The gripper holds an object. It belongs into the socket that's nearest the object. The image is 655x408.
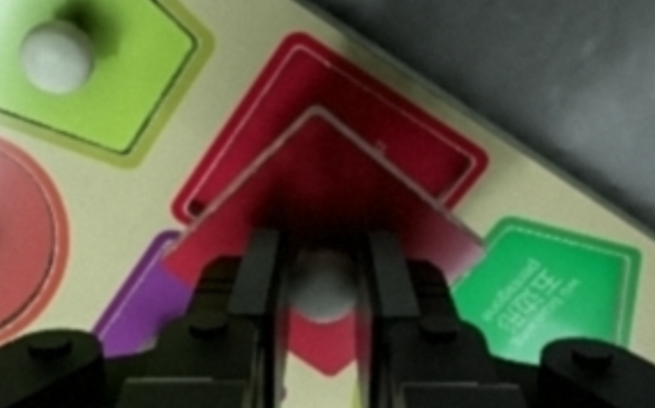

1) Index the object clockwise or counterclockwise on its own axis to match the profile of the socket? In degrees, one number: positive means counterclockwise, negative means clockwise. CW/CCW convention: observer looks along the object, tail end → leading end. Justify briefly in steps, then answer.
Across its leading end, its midline runs from (233, 181) to (405, 308)
Matched to the socket, that would run from (223, 193) to (416, 298)
So it's rolled about 9° clockwise
Answer: 9

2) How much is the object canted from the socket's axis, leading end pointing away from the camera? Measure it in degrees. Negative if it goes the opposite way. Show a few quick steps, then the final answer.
If it were straight, the object would be seen about 31° from end-on
It's seen about 37° from end-on
Its tail end leans 37 - 31 = 6° farther from the camera, so its leading end points closer to the camera
Answer: -6
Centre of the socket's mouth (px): (328, 185)
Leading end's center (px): (324, 248)
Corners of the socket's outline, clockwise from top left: (297, 44), (476, 160), (354, 307), (182, 210)
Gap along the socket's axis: 24.1 mm
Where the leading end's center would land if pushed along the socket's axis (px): (325, 187)
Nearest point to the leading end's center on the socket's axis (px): (327, 246)
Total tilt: 5°
